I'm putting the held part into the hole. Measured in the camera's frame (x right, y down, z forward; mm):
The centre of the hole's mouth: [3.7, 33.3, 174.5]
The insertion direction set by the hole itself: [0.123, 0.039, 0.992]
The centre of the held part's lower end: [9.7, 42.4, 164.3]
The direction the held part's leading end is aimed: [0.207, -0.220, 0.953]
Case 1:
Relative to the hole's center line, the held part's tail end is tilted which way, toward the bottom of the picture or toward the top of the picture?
Down
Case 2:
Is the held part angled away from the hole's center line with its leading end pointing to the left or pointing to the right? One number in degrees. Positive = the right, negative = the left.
5
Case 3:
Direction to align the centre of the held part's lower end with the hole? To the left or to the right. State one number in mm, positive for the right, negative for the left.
-7.2
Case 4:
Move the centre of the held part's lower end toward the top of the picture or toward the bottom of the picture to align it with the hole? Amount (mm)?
Up, 9.5 mm
